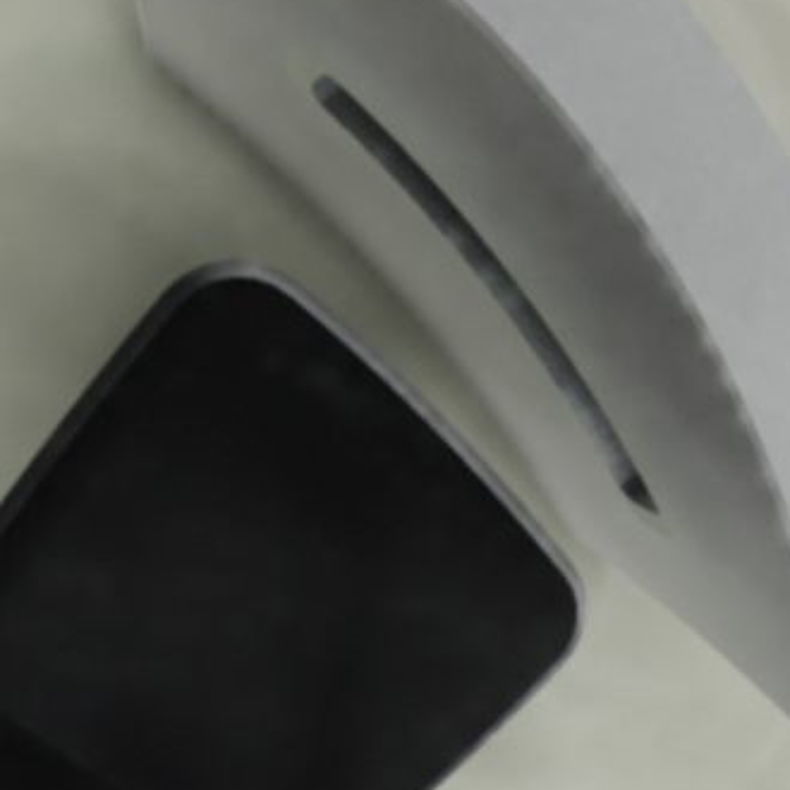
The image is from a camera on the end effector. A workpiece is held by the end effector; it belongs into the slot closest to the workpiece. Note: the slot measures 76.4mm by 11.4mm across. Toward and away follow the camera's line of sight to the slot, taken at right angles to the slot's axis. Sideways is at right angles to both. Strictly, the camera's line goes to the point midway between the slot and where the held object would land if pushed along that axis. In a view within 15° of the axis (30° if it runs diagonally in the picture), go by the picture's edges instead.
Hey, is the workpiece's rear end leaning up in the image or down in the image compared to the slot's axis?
down

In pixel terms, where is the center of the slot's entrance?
[511, 299]

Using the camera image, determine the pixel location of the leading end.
[447, 424]

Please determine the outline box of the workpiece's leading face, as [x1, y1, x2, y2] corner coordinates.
[256, 249, 598, 591]

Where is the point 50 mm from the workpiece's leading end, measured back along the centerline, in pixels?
[202, 692]

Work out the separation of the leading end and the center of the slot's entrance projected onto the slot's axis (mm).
19.6 mm

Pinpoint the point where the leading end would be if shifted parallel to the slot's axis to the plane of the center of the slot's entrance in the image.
[550, 335]

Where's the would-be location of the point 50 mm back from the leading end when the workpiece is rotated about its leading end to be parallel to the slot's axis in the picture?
[174, 659]
